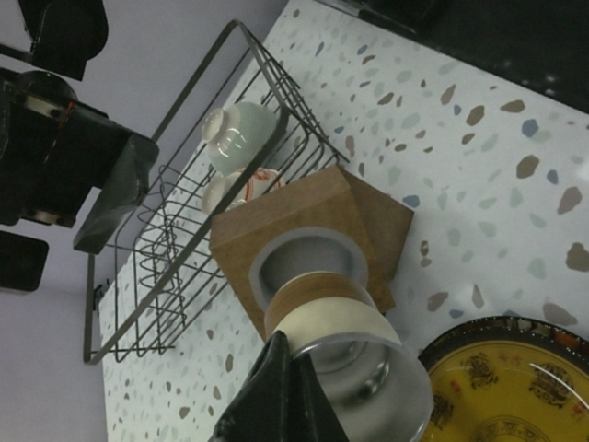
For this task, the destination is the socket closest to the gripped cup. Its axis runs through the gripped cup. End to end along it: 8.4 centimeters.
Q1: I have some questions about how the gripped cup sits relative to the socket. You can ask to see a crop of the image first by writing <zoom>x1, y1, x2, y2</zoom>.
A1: <zoom>140, 142, 440, 442</zoom>
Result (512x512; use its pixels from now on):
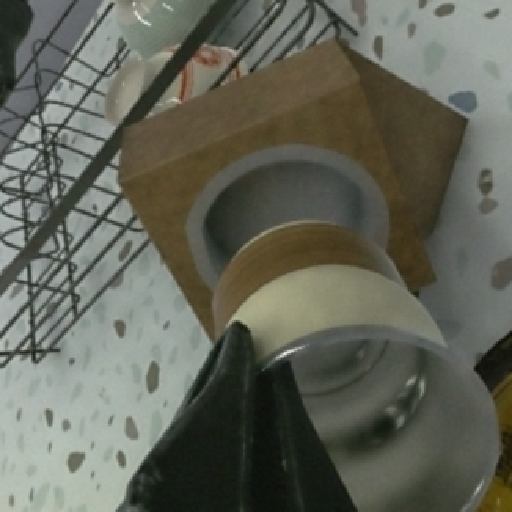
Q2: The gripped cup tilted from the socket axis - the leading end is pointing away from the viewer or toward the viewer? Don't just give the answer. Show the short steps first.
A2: If it were straight, the gripped cup would be seen about 39° from end-on
It's seen about 31° from end-on
Its rear end leans 39 - 31 = 8° toward the viewer, so its leading end points away from the viewer
Final answer: Away
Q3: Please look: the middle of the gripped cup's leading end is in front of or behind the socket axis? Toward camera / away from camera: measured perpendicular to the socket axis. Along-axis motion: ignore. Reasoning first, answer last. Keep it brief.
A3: Leading end at (304, 298), socket at (288, 238)
Gap along the axis ≈ 30.9 mm
Pushed straight in, it lands at (291, 251)
Its miss has a component of 13.9 px away from the viewer
Scale that way ≈ 2.07 px/mm
Offset = 13.9 / 2.07 = 6.7 mm
Final answer: Behind
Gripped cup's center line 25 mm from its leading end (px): (316, 336)
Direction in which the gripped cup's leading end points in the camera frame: [-0.10, -0.29, 0.95]
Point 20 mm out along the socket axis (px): (296, 267)
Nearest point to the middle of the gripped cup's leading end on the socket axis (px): (301, 284)
